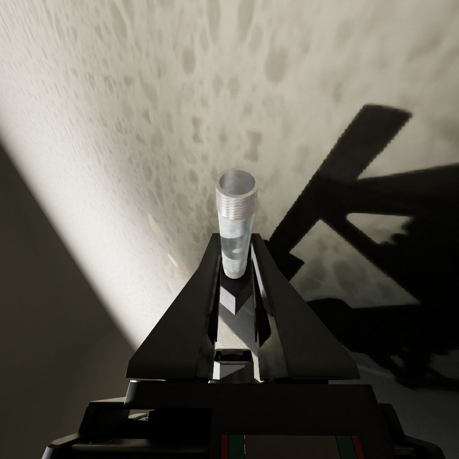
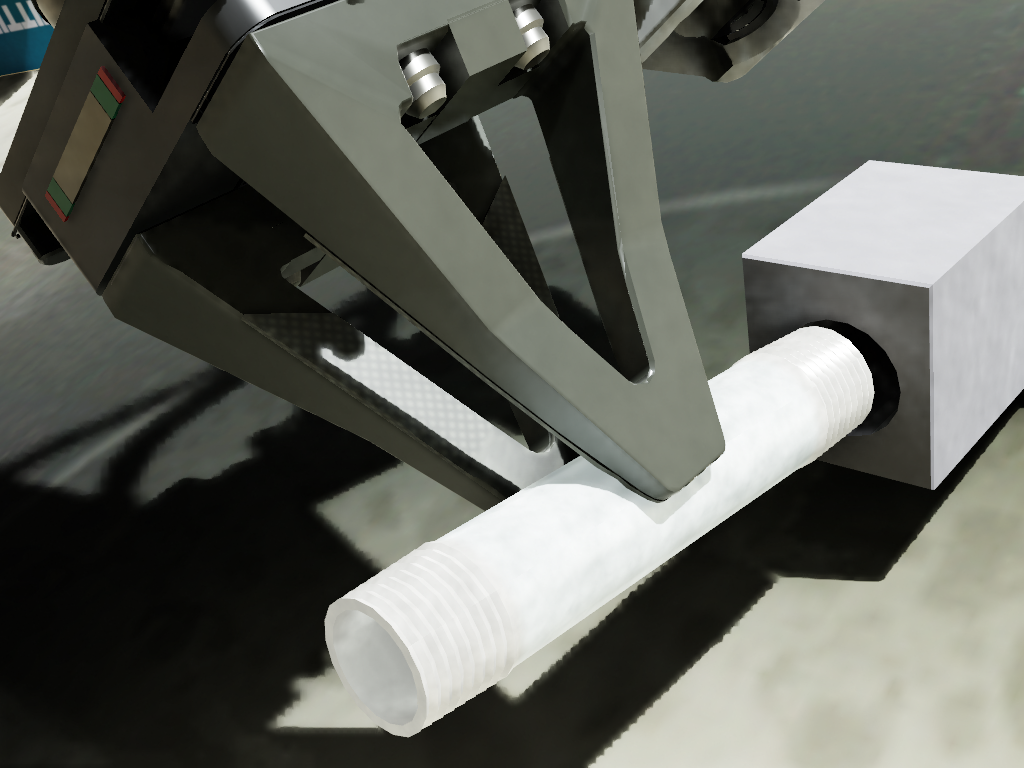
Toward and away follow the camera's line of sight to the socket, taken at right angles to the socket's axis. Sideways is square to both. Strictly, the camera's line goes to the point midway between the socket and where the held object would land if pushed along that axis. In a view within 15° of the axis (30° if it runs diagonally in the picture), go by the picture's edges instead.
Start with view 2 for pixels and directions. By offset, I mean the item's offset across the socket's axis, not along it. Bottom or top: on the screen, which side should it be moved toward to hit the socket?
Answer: bottom
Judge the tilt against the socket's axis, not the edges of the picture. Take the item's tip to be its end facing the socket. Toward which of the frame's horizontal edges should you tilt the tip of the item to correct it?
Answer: Toward the top edge
